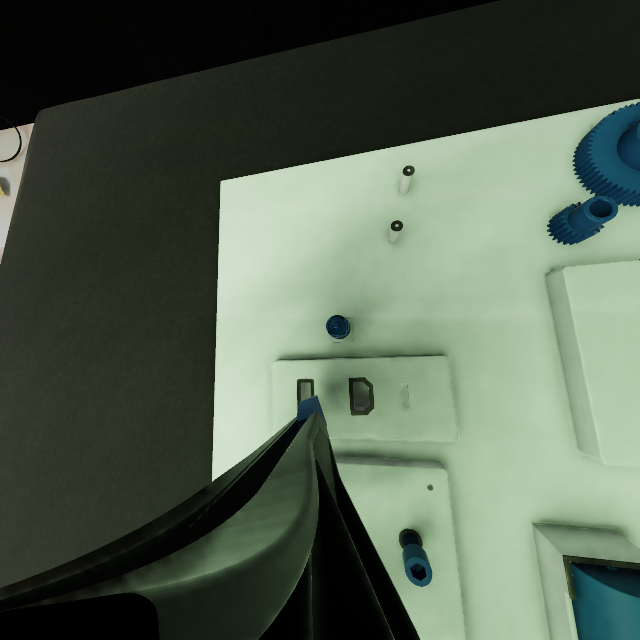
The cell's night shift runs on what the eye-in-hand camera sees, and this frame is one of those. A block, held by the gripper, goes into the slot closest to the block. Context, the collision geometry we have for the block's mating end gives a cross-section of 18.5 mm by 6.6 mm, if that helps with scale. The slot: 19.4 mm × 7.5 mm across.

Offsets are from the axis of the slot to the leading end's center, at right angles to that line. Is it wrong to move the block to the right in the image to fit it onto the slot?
Yes
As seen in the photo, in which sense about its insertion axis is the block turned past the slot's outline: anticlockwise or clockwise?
anticlockwise
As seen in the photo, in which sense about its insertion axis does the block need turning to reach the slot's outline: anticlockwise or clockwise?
clockwise
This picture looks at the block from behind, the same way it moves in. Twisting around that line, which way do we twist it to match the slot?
Clockwise.
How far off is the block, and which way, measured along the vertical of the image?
5.5 mm toward the bottom
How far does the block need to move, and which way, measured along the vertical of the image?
5.5 mm toward the top
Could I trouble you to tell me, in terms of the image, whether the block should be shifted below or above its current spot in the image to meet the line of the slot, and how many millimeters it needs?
Above, 5.5 mm
